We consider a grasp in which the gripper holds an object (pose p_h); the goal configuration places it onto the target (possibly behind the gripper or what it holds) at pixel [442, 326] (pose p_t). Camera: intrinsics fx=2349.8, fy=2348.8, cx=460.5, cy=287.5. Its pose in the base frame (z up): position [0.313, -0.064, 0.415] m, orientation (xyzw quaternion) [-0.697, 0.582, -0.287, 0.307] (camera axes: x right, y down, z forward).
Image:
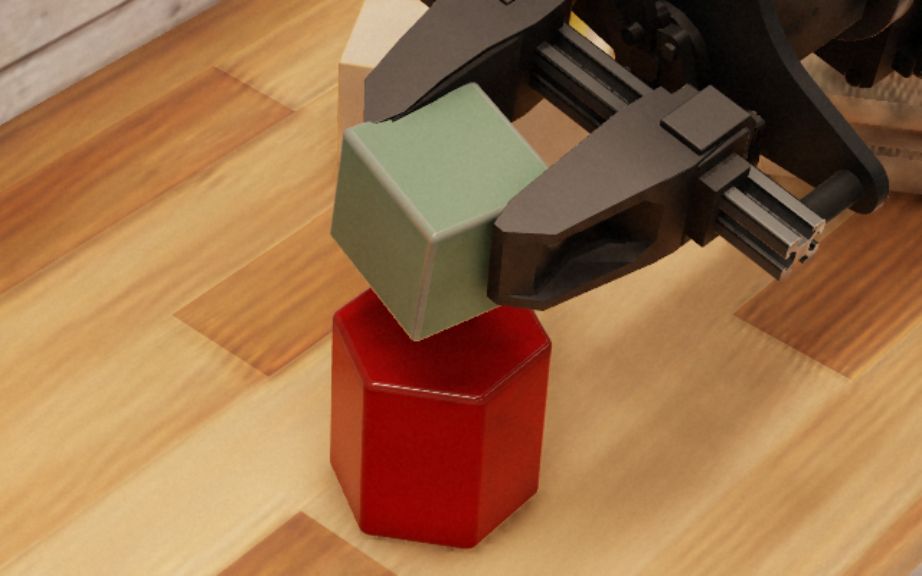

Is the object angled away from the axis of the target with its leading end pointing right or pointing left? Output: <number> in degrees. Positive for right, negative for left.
-6
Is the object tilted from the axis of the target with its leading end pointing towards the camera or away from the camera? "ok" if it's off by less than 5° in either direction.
away
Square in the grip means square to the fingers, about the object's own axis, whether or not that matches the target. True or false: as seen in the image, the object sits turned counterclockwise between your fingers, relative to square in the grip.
False
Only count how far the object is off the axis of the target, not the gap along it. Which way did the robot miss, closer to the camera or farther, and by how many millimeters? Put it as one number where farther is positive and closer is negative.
-2.8 mm
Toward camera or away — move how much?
2.8 mm away from the camera.
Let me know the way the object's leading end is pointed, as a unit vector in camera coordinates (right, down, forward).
[-0.14, 0.64, 0.75]
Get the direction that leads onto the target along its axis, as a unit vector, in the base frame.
[0.00, 0.00, -1.00]
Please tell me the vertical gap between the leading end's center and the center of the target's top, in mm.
18.2 mm
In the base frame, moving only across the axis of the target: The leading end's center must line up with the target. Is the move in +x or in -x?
+x
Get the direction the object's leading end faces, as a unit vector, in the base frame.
[0.14, 0.12, -0.98]
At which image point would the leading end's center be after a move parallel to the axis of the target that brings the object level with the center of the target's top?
[431, 336]
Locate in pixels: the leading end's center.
[434, 262]
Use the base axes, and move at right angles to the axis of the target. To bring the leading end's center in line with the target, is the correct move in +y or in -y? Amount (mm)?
-y, 1.7 mm
